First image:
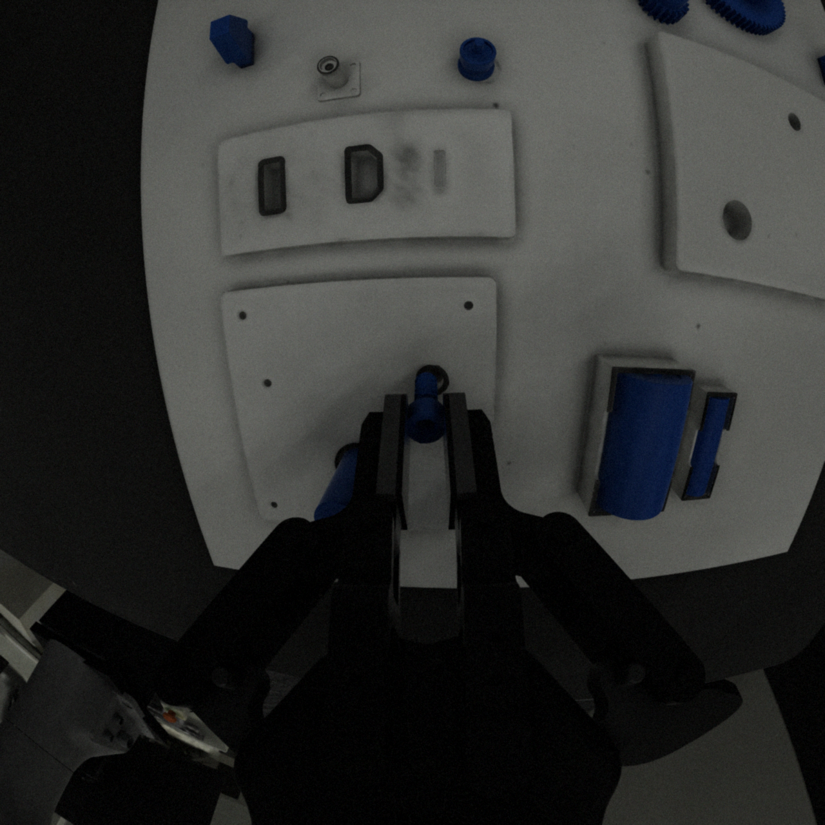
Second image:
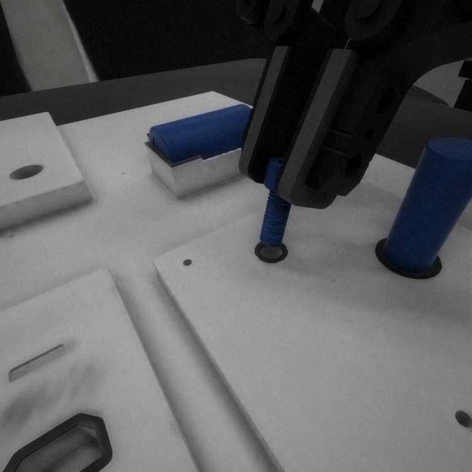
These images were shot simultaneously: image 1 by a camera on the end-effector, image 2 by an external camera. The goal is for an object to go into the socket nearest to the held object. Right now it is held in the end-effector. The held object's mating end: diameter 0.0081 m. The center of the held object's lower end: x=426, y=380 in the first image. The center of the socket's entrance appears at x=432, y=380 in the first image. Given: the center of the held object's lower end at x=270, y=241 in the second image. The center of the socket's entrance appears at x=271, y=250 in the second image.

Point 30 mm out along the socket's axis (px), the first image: x=428, y=407
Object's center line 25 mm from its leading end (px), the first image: x=426, y=421
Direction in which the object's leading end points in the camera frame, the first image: [0.02, -0.58, 0.82]
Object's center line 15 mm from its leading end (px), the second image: x=279, y=202
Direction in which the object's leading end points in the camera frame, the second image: [-0.13, 0.86, 0.50]
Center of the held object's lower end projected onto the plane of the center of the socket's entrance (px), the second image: x=269, y=255
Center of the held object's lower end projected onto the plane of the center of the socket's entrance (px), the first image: x=427, y=375
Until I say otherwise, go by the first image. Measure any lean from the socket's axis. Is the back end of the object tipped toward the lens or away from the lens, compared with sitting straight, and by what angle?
Away from the lens, 14°
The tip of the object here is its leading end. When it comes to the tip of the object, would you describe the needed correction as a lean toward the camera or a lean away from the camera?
Away
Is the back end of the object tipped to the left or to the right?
right
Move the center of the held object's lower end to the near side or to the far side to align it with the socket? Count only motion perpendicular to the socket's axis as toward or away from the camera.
Far side
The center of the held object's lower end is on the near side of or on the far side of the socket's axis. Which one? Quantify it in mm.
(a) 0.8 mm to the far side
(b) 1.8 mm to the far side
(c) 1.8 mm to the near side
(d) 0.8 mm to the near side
c
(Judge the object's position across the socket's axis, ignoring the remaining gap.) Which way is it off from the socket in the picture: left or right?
Left
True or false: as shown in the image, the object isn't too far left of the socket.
False
